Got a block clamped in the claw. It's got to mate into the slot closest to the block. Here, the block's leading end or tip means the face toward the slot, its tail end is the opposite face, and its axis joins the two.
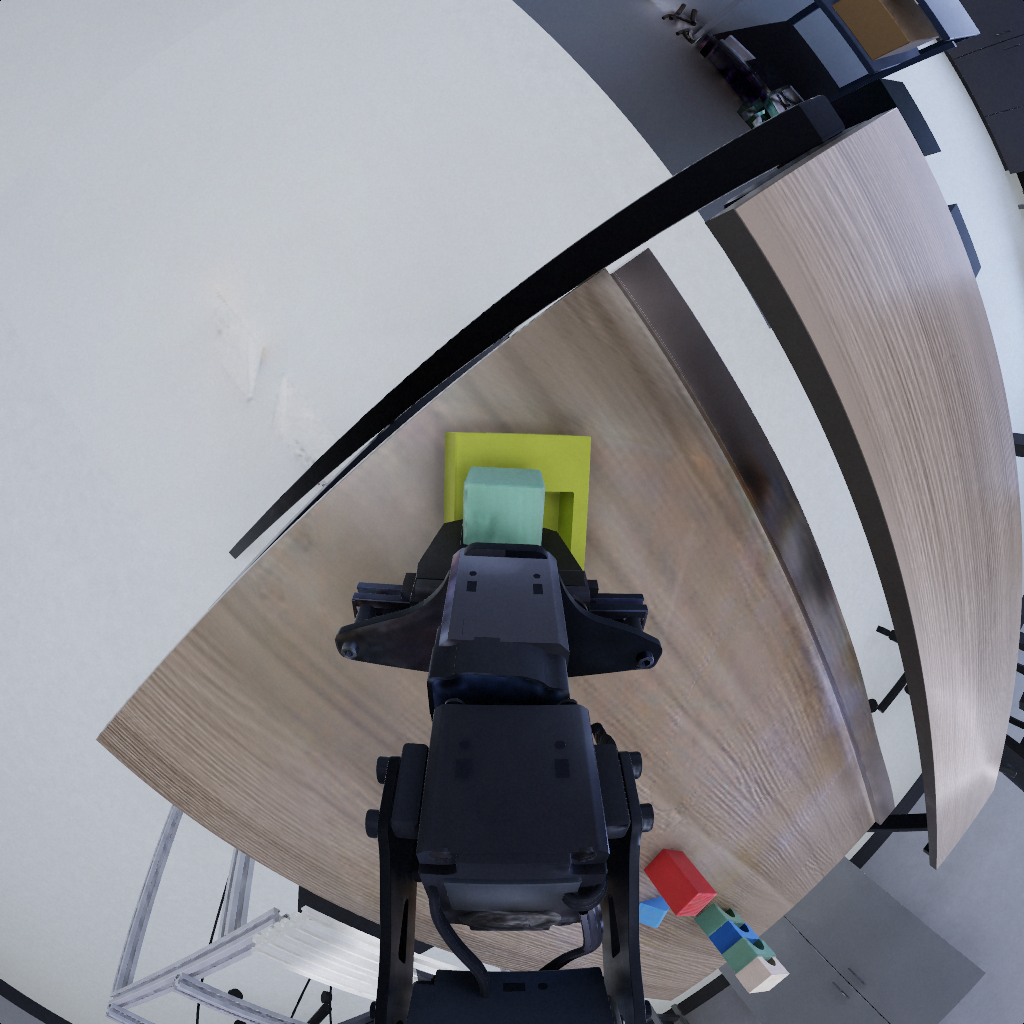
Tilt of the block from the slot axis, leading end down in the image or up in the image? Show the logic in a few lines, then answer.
Leading end at [502, 538]
10 mm back along its center line: [502, 546]
If it were straight, that would be at [508, 543]
The difference has a component of 2.6 px down in the image
At about 2.38 px/mm, that's 2.6 / 2.38 = 1.1 mm
Its tail end leans asin(1.1 / 10) = 6° that way, so its leading end points up in the image
Final answer: up

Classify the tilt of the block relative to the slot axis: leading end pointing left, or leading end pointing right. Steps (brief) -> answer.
Leading end at [502, 538]
10 mm back along its center line: [502, 546]
If it were straight, that would be at [508, 543]
The difference has a component of 6.3 px left
At about 2.37 px/mm, that's 6.3 / 2.37 = 2.7 mm
Its tail end leans asin(2.7 / 10) = 16° that way, so its leading end points right
Final answer: right

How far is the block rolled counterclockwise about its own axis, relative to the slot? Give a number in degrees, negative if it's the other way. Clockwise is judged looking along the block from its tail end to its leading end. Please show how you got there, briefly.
Across its leading end, its midline runs from [468, 536] to [536, 539]
Matched to the slot, that would run from [468, 536] to [536, 539]
So it's rolled about 0°
Final answer: 0

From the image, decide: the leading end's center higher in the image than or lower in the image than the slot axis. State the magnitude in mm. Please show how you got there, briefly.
Leading end at [502, 538], slot at [538, 561]
Gap along the axis ≈ 9.7 mm
Pushed straight in, it lands at [496, 533]
Its miss has a component of 30.5 px up in the image
Scale that way ≈ 2.14 px/mm
Offset = 30.5 / 2.14 = 14.3 mm
Final answer: 14.3 mm higher
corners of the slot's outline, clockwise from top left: [507, 491], [574, 491], [566, 622], [503, 628]
